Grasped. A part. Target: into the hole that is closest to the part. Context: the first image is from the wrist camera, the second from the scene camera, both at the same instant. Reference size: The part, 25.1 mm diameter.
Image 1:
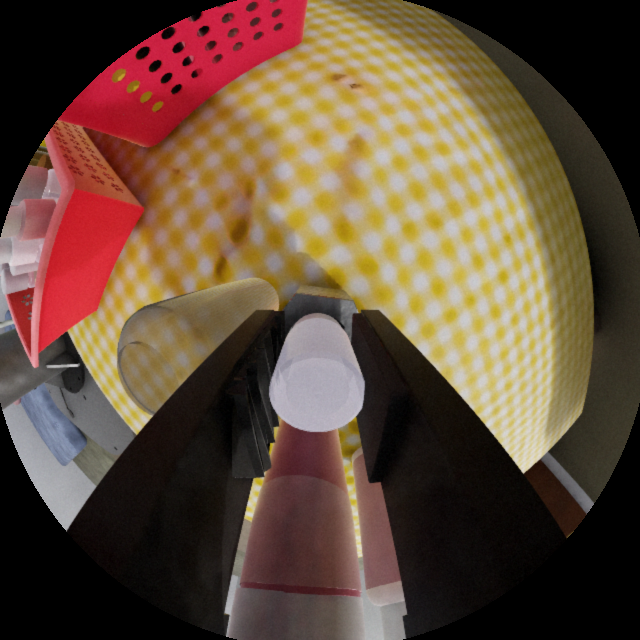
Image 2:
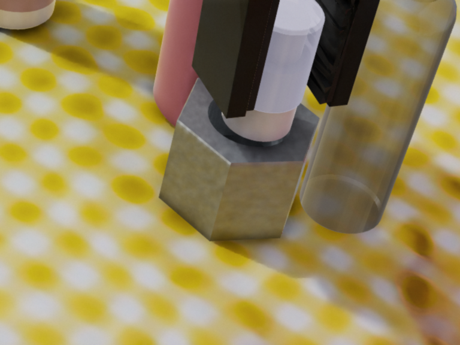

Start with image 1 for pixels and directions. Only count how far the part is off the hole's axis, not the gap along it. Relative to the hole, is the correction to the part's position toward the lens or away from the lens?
Away from the lens

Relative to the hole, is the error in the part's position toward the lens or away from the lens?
Toward the lens

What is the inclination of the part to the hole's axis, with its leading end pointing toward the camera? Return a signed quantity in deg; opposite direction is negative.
0

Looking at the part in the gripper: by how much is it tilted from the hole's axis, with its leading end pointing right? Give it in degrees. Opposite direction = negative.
0

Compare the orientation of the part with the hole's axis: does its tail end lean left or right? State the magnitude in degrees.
0 degrees

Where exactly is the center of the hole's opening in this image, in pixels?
(318, 344)

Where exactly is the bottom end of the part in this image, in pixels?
(317, 339)

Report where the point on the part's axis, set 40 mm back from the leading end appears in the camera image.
(317, 388)

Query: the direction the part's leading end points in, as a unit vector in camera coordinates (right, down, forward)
[-0.01, -0.24, 0.97]

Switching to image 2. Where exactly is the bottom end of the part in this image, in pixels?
(256, 117)

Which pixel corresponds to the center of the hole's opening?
(249, 118)

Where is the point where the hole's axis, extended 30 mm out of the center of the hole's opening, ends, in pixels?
(269, 46)

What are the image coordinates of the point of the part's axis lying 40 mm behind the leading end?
(283, 20)

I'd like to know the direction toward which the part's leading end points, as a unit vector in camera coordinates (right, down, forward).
[-0.20, 0.73, 0.66]

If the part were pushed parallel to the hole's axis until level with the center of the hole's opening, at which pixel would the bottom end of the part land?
(254, 124)

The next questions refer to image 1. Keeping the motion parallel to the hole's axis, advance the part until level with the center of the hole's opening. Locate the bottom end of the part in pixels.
(317, 337)

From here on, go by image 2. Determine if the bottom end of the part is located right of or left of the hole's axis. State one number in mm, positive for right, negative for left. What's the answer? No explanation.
2

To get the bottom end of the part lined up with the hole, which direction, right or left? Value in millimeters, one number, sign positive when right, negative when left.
-2
